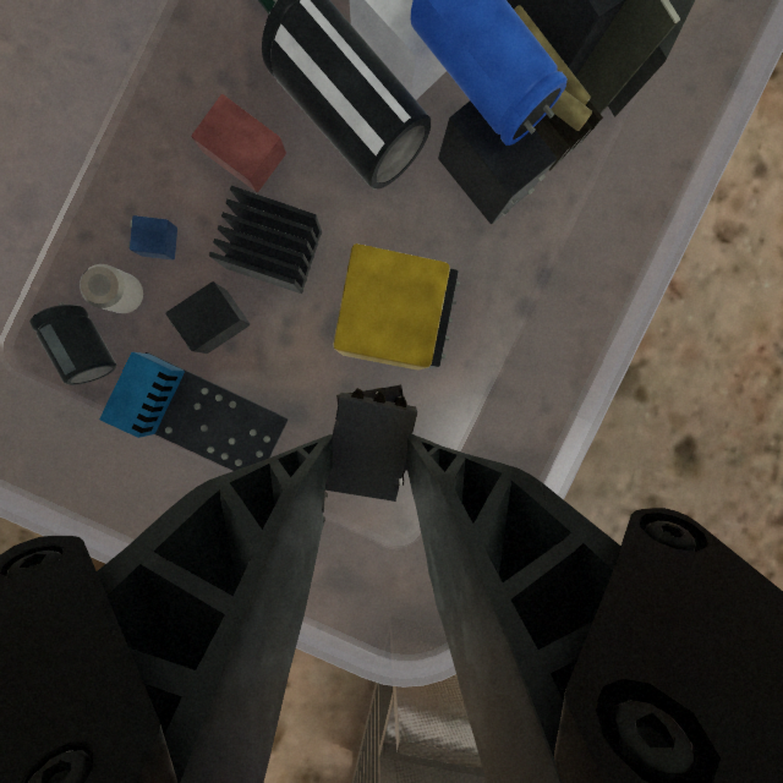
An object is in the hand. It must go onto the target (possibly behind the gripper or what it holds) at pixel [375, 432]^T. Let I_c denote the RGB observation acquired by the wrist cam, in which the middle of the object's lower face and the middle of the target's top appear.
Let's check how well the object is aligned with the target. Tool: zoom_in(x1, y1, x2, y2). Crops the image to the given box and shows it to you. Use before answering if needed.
zoom_in(280, 370, 450, 540)
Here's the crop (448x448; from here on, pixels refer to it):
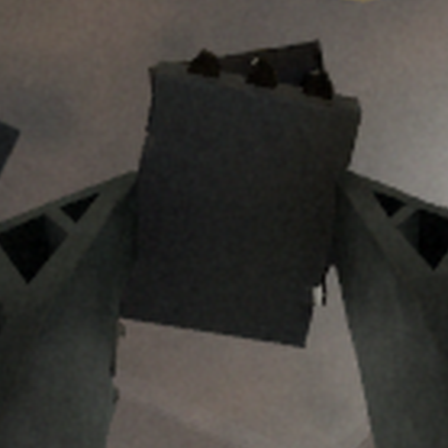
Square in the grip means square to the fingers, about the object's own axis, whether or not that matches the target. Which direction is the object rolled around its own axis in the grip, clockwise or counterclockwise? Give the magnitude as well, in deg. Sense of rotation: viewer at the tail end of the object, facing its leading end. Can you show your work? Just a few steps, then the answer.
Across its leading end, its midline runs from (137, 180) to (328, 213)
Square in the fingers, that would run from (135, 199) to (330, 194)
So it's rolled about 12° clockwise
So: Clockwise, 12°
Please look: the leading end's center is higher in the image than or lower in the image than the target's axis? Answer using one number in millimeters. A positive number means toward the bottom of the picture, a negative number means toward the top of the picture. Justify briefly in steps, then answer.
Leading end at (233, 197), target at (251, 166)
Gap along the axis ≈ 12.0 mm
Pushed straight on, it lands at (235, 179)
Its miss has a component of 13.6 px toward the bottom of the picture
Scale that way ≈ 8.9 px/mm
Offset = 13.6 / 8.9 = 1.5 mm
So: 1.5
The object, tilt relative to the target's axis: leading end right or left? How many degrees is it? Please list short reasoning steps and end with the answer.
Leading end at (233, 197)
10 mm back along its center line: (233, 242)
If it were straight, that would be at (231, 215)
The difference has a component of 1.4 px right
At about 11.07 px/mm, that's 1.4 / 11.07 = 0.1 mm
Its tail end leans asin(0.1 / 10) = 1° that way, so its leading end points left
So: Left, 1°
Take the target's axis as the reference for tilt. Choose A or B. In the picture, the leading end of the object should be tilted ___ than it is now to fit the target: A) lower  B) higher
A
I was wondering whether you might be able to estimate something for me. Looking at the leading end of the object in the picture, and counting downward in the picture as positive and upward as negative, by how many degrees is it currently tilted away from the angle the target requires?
-15°
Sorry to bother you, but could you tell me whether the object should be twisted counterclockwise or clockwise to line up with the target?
Counterclockwise
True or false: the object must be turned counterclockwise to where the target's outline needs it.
True
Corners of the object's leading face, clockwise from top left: (160, 59), (357, 96), (301, 323), (115, 293)
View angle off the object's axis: 24°
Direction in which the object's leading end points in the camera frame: [-0.05, -0.28, 0.96]
